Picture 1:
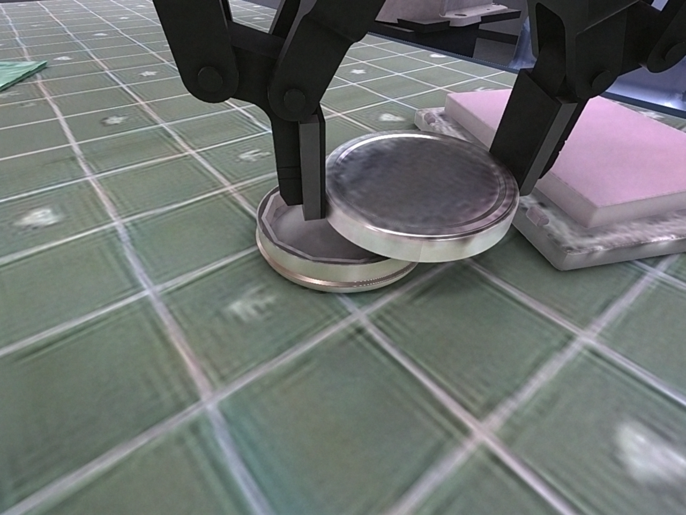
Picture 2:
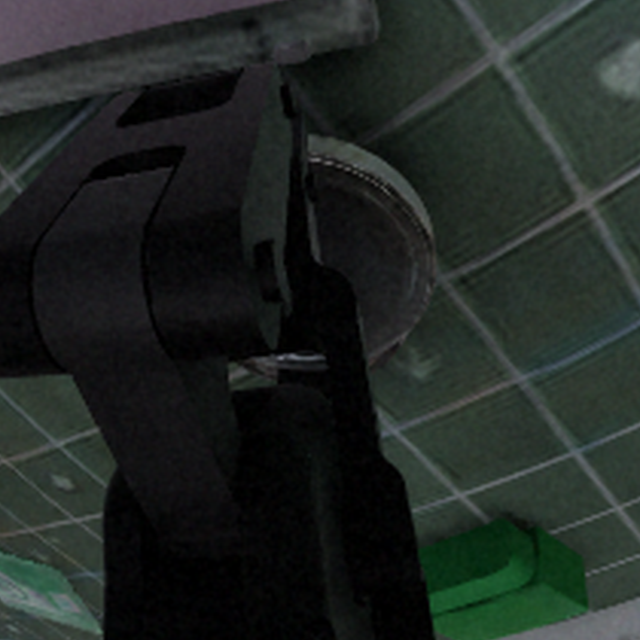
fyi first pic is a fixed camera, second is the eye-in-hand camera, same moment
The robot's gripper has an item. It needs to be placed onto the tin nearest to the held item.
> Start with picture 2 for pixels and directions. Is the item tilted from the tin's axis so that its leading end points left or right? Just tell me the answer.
left
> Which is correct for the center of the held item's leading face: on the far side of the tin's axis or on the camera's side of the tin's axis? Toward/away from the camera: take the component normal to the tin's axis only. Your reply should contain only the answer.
camera's side
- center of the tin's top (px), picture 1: [343, 209]
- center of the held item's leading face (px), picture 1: [413, 196]
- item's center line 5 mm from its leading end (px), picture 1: [415, 184]
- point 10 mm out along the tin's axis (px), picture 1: [343, 185]
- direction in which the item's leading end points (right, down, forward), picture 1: [-0.01, 0.72, 0.70]
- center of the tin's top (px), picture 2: [297, 309]
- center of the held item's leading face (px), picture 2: [301, 253]
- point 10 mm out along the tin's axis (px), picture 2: [290, 331]
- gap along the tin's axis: 0.0079 m
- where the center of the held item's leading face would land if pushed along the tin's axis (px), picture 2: [306, 237]
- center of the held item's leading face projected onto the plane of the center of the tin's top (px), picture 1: [410, 214]
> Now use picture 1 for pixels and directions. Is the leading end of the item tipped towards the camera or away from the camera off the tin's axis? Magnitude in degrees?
4° away
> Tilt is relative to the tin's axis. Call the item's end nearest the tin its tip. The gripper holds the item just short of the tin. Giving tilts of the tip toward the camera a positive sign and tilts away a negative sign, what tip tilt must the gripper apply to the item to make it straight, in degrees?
+4°
